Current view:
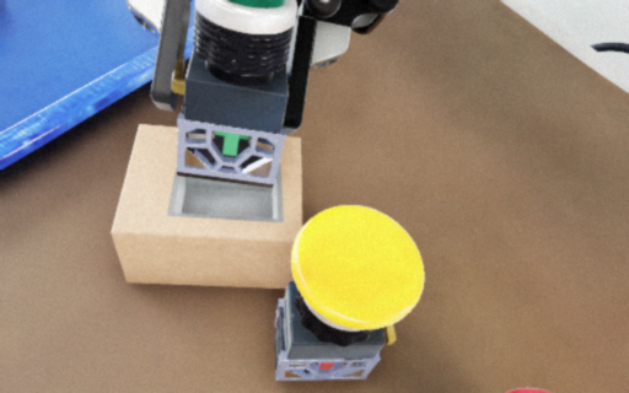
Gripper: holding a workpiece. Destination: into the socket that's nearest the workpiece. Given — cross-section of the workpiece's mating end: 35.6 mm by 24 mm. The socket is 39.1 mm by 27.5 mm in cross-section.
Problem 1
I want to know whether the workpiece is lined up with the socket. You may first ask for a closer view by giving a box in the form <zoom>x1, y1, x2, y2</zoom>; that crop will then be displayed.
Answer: <zoom>110, 10, 430, 330</zoom>
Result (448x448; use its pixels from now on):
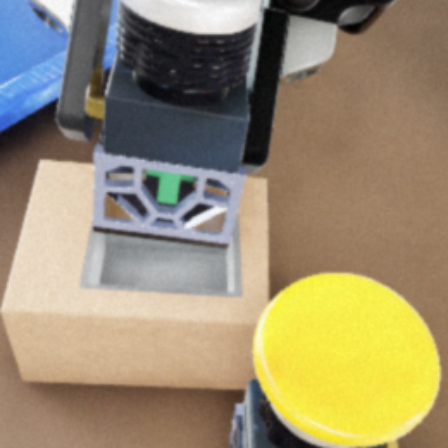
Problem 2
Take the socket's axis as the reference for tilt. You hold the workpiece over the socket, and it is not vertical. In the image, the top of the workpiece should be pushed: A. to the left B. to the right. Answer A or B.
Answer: A
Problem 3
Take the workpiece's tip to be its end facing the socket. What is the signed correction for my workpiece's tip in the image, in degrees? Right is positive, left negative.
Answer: 5°
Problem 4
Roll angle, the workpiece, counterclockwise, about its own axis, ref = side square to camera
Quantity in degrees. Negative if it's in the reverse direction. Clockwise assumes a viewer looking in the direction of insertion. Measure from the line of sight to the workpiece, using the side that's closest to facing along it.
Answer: 1
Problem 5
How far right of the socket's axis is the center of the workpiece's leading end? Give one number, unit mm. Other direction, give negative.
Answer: -1
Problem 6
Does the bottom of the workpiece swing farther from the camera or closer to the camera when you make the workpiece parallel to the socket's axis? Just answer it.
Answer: farther
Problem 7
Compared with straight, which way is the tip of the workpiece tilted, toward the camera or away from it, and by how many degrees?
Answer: Toward the camera, 8°
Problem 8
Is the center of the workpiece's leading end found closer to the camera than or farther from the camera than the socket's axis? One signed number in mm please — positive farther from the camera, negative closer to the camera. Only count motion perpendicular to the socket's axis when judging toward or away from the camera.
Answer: 2
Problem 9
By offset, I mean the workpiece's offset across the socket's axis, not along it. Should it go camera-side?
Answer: Yes.
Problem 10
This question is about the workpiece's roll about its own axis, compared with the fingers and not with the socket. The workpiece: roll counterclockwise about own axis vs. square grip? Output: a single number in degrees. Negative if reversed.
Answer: 0
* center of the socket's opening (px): [166, 248]
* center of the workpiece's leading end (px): [164, 214]
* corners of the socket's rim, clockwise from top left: [101, 207], [235, 217], [234, 292], [88, 283]
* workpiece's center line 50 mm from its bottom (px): [187, 46]
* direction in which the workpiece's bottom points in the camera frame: [-0.22, 0.70, 0.67]
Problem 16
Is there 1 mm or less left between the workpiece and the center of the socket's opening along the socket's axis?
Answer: no
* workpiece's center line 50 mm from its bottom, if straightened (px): [168, 62]
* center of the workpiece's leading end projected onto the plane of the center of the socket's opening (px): [164, 242]
